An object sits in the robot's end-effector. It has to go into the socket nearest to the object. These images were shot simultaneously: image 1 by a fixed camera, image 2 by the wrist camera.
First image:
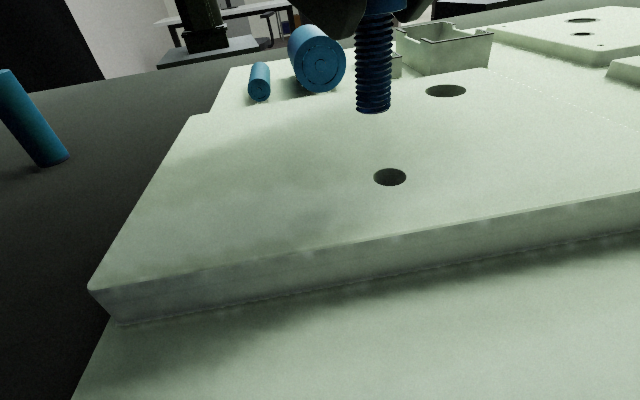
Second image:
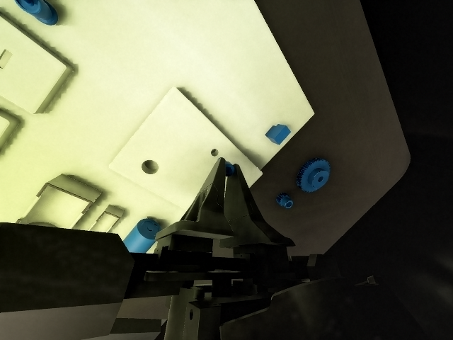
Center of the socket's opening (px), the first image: [389, 176]
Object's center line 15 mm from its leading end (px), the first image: [373, 39]
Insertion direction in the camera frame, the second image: [-0.28, -0.39, 0.88]
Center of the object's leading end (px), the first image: [373, 108]
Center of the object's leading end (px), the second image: [220, 160]
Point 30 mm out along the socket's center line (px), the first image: [391, 63]
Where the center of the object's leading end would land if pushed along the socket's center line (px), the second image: [216, 155]
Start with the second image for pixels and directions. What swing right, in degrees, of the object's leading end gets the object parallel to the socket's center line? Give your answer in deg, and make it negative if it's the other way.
-1
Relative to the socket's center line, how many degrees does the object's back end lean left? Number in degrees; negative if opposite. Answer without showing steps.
1
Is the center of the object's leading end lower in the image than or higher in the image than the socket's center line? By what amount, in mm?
3.4 mm lower
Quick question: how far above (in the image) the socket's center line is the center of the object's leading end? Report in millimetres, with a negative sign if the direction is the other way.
-3.4
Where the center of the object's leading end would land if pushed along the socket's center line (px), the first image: [374, 177]
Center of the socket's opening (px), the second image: [214, 152]
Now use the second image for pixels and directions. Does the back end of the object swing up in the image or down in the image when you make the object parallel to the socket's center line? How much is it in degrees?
1 deg down
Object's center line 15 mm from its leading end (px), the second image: [224, 165]
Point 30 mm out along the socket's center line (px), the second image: [220, 160]
